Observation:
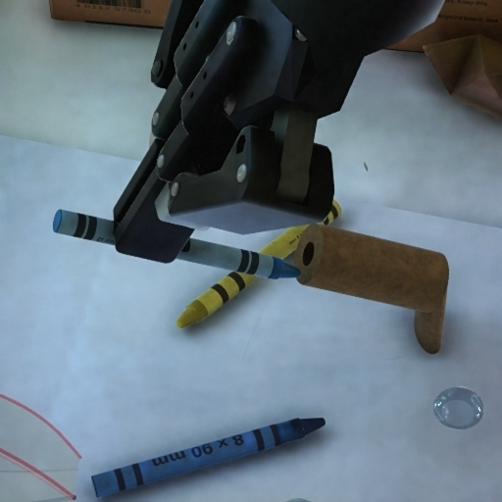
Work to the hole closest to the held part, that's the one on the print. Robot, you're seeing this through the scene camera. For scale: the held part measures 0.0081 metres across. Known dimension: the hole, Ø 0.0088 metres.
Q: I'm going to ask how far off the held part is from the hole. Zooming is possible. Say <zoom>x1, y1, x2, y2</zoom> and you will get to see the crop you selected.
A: <zoom>210, 210, 340, 340</zoom>
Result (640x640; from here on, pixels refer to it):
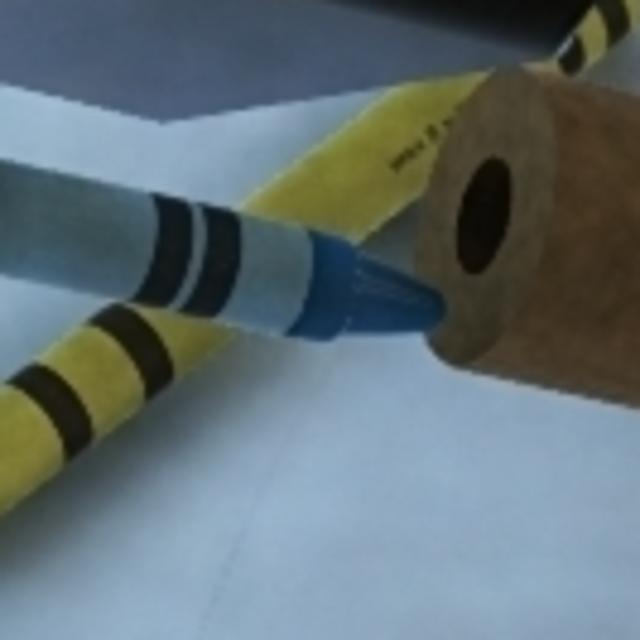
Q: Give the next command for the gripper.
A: Move the held part 0.0075 m up in the image and 0.0029 m farther from the camera. Then slide it straight in.
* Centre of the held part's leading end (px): [443, 313]
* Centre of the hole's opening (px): [484, 215]
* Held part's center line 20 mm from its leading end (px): [193, 259]
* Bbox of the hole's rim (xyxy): [455, 156, 512, 275]
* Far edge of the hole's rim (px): [459, 210]
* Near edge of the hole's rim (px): [509, 220]
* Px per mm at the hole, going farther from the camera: 5.8
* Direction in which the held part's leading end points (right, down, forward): [0.90, 0.20, 0.40]
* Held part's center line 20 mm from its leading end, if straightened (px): [192, 257]
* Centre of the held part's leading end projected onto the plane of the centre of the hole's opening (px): [477, 321]
